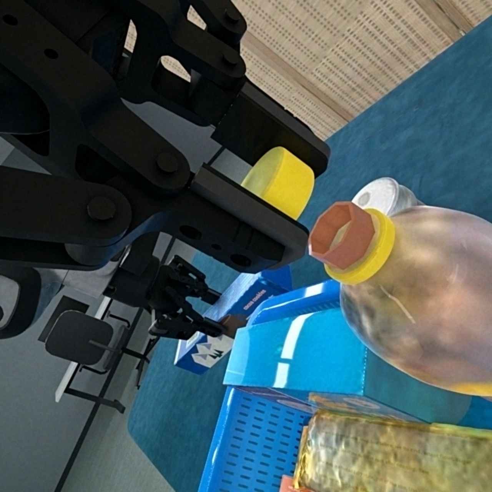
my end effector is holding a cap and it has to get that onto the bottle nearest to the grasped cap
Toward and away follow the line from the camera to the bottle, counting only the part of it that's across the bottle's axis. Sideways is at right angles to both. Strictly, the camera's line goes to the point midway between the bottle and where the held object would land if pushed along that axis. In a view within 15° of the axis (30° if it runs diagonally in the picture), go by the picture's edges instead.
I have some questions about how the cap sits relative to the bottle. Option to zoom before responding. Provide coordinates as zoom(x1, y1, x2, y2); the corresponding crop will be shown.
zoom(240, 110, 400, 270)
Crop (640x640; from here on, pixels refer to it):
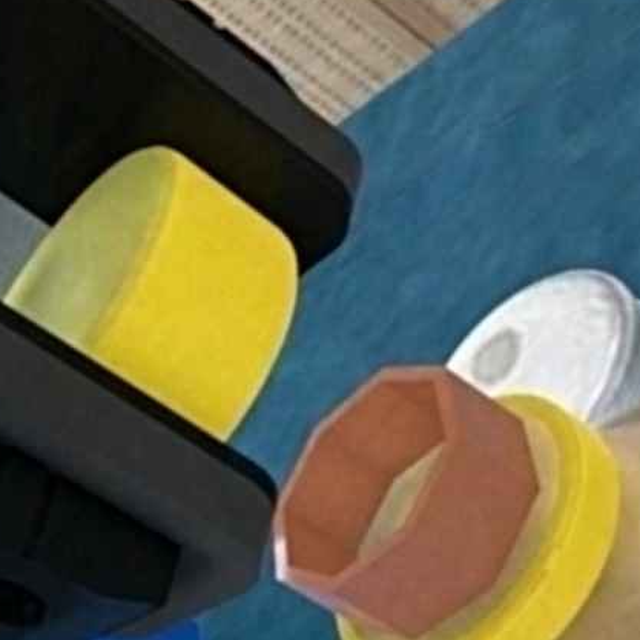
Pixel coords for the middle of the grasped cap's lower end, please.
[182, 385]
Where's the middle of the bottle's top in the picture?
[358, 475]
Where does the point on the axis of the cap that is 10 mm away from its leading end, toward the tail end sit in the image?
[88, 321]
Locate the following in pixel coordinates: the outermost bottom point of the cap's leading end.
[85, 528]
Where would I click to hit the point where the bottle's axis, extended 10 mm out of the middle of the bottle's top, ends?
[274, 421]
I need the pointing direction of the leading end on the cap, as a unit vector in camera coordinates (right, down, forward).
[0.81, 0.48, 0.34]
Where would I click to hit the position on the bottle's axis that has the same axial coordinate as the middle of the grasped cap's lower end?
[184, 364]
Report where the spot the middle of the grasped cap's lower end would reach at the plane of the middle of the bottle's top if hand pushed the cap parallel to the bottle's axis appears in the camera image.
[359, 496]
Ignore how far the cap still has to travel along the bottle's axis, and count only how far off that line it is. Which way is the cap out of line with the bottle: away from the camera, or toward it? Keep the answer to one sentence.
It is out of line toward the camera.
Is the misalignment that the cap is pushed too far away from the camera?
No
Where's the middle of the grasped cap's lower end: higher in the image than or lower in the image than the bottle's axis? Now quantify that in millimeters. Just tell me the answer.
1.5 mm lower
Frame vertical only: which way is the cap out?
Toward the bottom
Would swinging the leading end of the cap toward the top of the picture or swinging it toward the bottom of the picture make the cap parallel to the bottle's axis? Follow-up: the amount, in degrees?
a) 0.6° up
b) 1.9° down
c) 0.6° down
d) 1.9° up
d
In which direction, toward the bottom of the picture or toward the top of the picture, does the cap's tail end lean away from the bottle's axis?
Up
